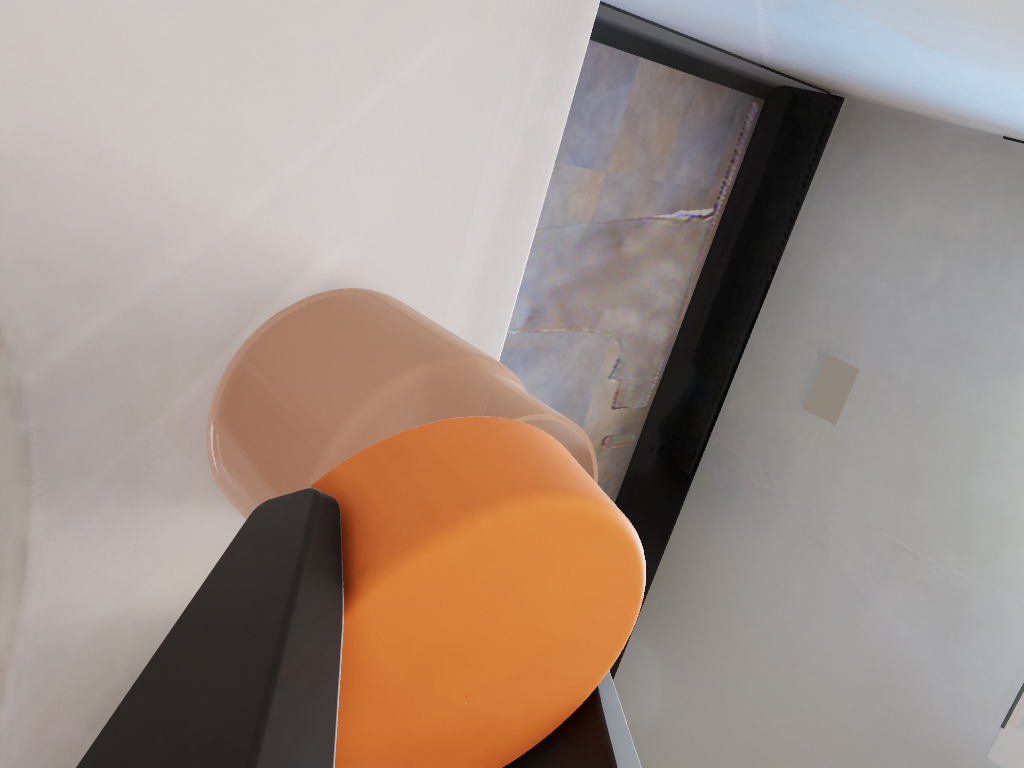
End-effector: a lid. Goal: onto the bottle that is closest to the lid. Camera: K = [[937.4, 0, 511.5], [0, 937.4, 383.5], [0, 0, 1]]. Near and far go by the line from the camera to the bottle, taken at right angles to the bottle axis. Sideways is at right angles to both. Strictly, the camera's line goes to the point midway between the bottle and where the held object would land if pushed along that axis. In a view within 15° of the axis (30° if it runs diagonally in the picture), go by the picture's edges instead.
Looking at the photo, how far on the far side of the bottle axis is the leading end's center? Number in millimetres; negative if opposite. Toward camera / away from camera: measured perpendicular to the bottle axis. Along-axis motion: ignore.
-19

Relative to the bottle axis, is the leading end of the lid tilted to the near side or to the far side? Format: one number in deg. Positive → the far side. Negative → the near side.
+4

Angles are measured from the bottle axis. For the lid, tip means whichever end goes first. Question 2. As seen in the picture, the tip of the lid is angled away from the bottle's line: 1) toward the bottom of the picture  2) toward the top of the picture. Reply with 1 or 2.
2

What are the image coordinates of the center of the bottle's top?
[495, 544]

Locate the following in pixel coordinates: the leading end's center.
[420, 577]

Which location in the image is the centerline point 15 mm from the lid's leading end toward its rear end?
[468, 652]

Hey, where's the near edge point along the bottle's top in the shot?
[427, 480]

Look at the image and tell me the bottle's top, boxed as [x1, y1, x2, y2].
[374, 415, 598, 668]

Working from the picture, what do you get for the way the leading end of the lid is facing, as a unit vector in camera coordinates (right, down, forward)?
[-0.49, -0.52, 0.70]

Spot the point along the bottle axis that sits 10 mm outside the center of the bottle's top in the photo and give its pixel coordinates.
[536, 577]

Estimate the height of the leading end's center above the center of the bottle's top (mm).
7 mm

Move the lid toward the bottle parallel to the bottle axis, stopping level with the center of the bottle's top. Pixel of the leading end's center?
[394, 553]
